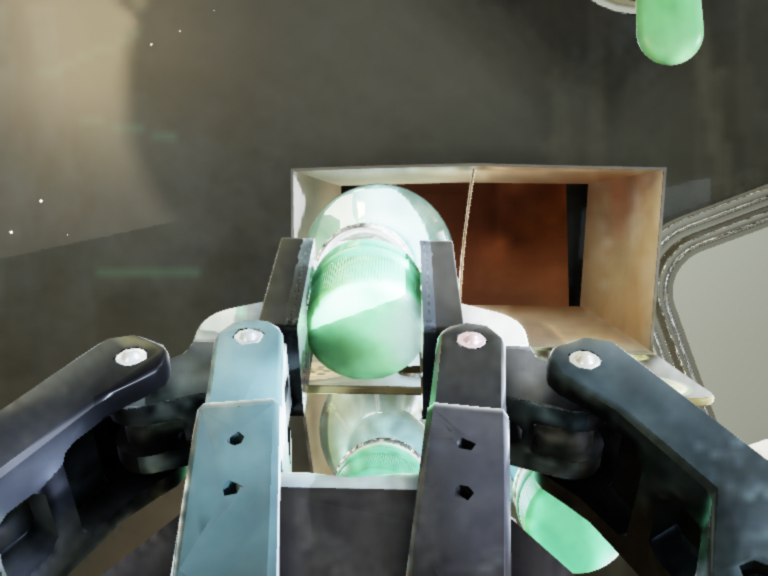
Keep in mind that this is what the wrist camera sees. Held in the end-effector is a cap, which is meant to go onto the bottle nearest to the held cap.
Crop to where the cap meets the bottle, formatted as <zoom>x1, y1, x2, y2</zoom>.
<zoom>270, 190, 440, 360</zoom>
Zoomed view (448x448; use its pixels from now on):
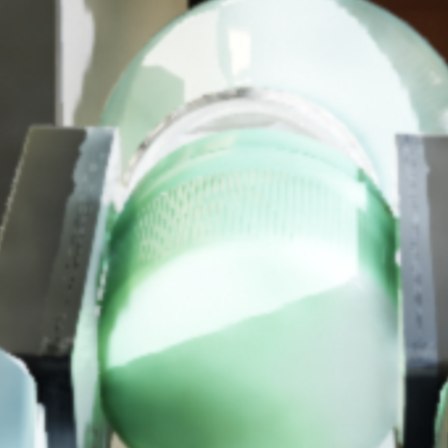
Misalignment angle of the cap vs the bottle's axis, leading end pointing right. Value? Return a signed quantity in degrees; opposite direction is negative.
-2
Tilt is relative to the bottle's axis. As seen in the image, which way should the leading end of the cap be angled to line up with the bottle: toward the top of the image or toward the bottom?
bottom
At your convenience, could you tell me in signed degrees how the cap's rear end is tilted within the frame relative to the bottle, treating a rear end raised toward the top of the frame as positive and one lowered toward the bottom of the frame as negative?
-25°
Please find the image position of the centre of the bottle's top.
(233, 239)
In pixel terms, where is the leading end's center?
(257, 255)
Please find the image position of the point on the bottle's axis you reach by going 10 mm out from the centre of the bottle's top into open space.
(221, 251)
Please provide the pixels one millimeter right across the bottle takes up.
11.2
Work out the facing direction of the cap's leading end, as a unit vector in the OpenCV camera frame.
[0.02, -0.52, 0.86]
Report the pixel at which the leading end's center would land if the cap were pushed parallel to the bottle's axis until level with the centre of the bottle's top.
(264, 247)
